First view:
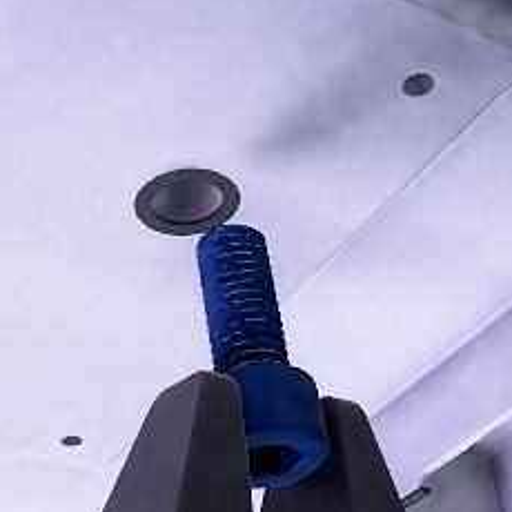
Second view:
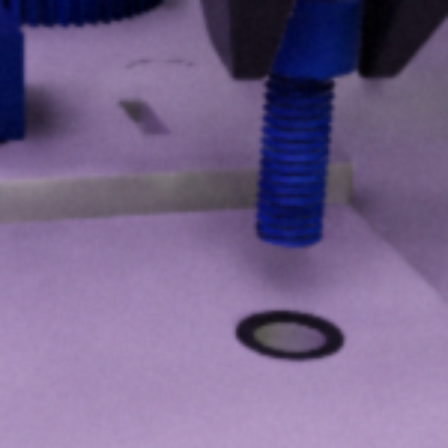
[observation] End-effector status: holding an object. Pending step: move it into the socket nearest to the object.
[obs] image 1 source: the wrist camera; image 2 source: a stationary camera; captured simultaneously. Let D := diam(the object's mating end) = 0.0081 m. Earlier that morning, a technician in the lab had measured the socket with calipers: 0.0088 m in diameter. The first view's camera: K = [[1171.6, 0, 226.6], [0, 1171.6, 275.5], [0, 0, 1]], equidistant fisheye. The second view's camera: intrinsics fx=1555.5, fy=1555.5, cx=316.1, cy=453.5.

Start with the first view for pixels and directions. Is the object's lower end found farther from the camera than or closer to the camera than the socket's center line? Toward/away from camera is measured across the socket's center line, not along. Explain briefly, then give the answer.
The first view: leading end at (230, 243), socket at (187, 203)
The second view: leading end at (288, 234), socket at (290, 334)
Let g be the gap along the axis, d the offset away from the first view's camera, and s the offset to the right in the first view
s ≈ 4.5 mm
In the first view it looks 5.1 mm out along the axis: 0.78 g + 0.63 d - 0.01 s = 5.1
In the second view it looks 11.8 mm out along the axis: 0.9 g - 0.24 d + 0.37 s = 11.8
Solving: g = 10.1 mm, d = -4.3 mm
Answer: Closer
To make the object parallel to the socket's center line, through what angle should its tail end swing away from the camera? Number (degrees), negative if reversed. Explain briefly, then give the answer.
If it were straight, the object would be seen about 53° from end-on
It's seen about 52° from end-on
Its tail end leans 53 - 52 = 1° closer to the camera, so its leading end points farther from the camera
Answer: 1
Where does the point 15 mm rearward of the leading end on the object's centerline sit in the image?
(249, 352)
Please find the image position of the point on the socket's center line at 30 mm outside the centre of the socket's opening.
(211, 418)
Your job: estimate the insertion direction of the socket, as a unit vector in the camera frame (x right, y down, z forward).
[-0.11, -0.81, 0.58]
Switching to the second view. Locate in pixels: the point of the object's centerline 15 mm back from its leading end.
(297, 110)
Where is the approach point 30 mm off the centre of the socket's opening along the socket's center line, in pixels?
(312, 87)
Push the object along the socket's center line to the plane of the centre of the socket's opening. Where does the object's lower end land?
(281, 311)
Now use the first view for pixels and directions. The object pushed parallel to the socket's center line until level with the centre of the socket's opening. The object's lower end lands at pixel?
(221, 176)
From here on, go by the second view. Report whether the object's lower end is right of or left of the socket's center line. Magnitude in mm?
1.2 mm left
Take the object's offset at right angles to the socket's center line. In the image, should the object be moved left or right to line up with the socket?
Right
